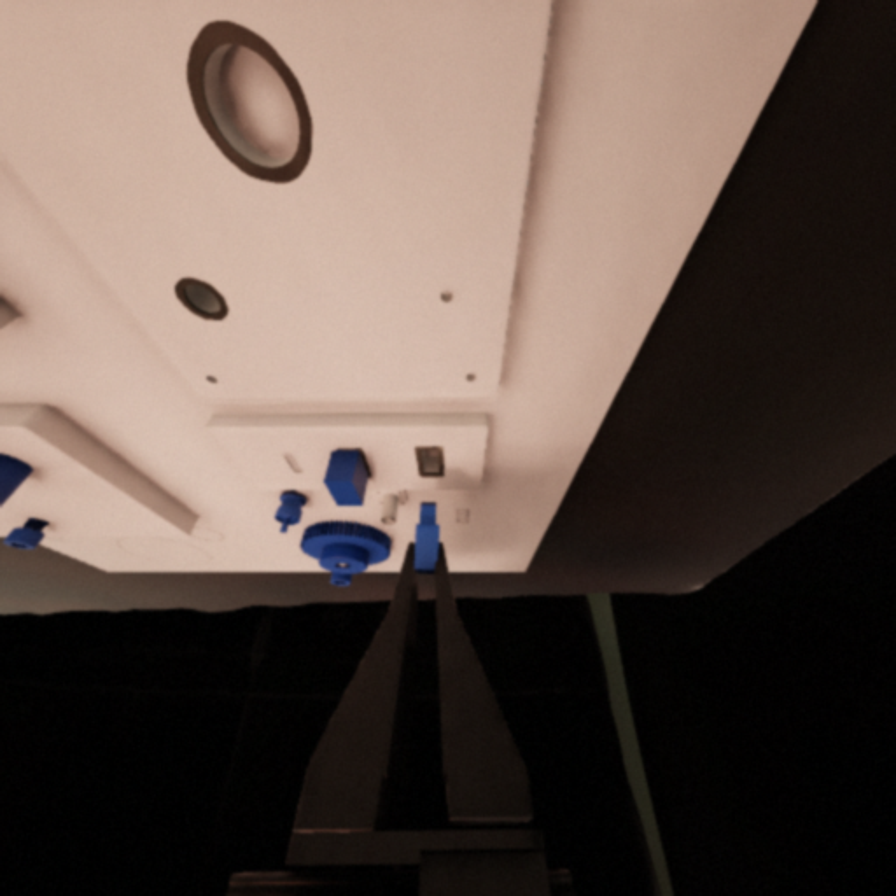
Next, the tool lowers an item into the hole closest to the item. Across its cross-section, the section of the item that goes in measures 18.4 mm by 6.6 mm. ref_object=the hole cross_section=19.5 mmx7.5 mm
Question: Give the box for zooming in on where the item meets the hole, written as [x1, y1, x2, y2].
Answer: [310, 430, 510, 630]
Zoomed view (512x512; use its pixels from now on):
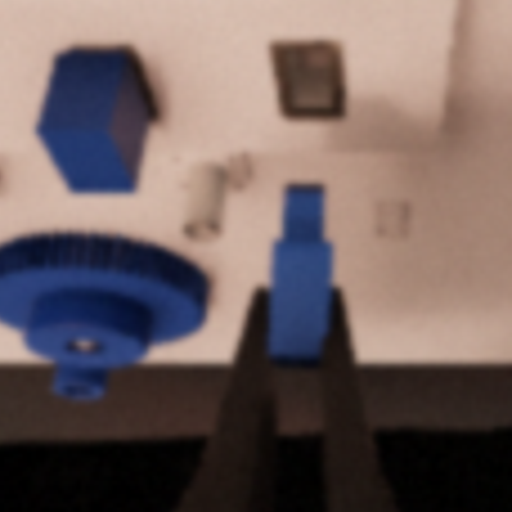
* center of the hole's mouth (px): [310, 82]
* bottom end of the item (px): [302, 202]
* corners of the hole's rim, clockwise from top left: [285, 50], [328, 50], [332, 112], [293, 112]
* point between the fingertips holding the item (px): [302, 305]
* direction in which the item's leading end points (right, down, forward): [0.01, -0.87, 0.49]
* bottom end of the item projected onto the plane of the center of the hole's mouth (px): [307, 101]
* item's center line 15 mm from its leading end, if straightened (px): [299, 286]
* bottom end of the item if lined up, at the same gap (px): [305, 186]
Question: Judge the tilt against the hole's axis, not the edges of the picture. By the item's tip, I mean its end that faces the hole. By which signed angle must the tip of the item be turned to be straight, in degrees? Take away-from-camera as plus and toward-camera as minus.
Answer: +8°
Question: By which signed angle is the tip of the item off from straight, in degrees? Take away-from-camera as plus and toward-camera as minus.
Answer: -8°
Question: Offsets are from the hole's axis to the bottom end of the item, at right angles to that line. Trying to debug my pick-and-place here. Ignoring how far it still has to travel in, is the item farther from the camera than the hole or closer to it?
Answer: Farther
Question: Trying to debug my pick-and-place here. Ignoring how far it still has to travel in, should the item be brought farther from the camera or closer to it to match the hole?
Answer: Closer
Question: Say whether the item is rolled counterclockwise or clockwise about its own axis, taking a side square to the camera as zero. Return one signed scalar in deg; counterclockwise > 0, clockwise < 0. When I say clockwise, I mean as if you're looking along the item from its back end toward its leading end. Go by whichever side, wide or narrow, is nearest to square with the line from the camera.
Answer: -2
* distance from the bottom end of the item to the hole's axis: 6 mm
